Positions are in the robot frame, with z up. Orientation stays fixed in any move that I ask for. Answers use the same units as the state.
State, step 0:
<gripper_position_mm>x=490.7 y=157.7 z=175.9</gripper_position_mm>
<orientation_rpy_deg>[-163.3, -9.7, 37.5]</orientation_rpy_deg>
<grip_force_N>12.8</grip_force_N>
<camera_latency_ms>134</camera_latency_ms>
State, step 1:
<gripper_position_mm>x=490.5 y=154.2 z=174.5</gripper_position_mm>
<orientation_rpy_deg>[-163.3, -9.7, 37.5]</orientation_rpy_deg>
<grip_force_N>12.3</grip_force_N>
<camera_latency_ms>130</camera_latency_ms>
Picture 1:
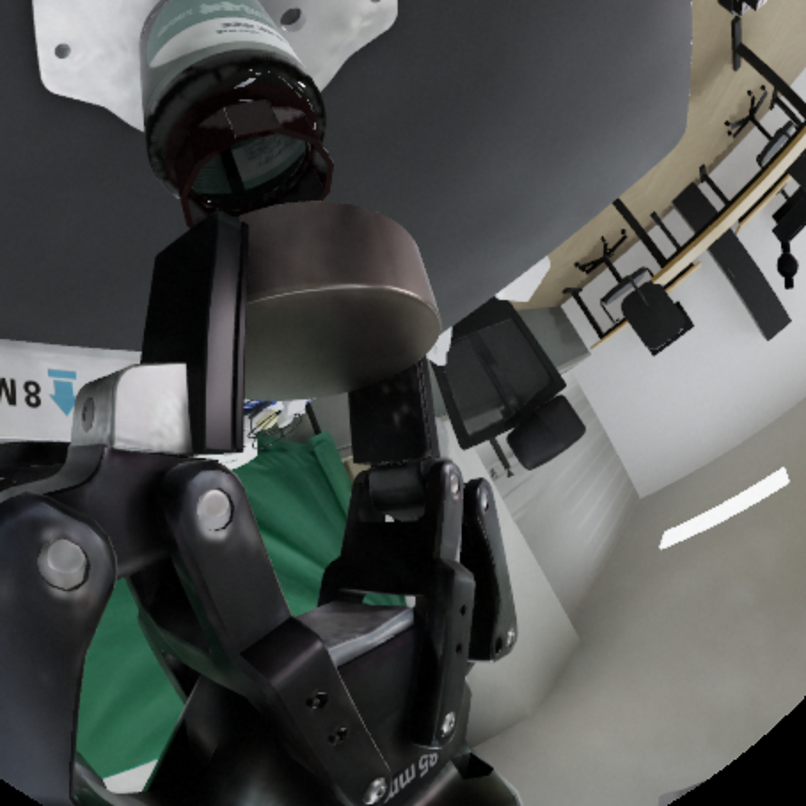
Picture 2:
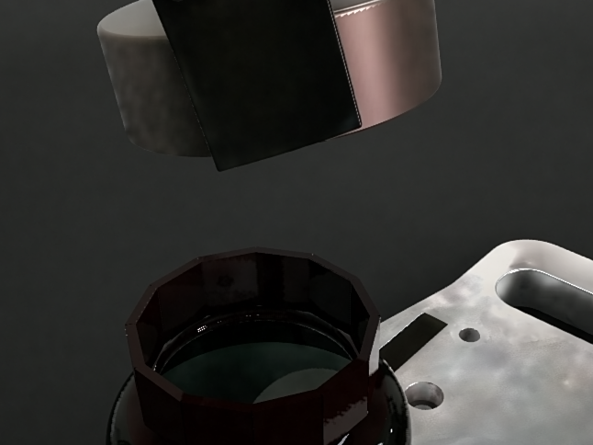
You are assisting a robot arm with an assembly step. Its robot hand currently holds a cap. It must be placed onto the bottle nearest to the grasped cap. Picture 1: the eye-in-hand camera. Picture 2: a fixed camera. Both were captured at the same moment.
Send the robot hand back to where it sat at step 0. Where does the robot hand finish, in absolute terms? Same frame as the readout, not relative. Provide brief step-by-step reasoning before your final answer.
Now at x=490.5 y=154.2 z=174.5
Move by x=0.2 y=3.5 z=1.4
x: 490.5 + 0.2 = 490.7
y: 154.2 + 3.5 = 157.7
z: 174.5 + 1.4 = 175.9
Answer: x=490.7 y=157.7 z=175.9

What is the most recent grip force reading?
12.3 N

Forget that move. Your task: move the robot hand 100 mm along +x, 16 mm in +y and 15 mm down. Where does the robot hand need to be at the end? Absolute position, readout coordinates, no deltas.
x=590.5 y=170.2 z=159.5

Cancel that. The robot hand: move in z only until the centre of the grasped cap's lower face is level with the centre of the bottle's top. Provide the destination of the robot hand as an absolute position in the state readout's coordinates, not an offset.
x=490.5 y=154.2 z=133.4
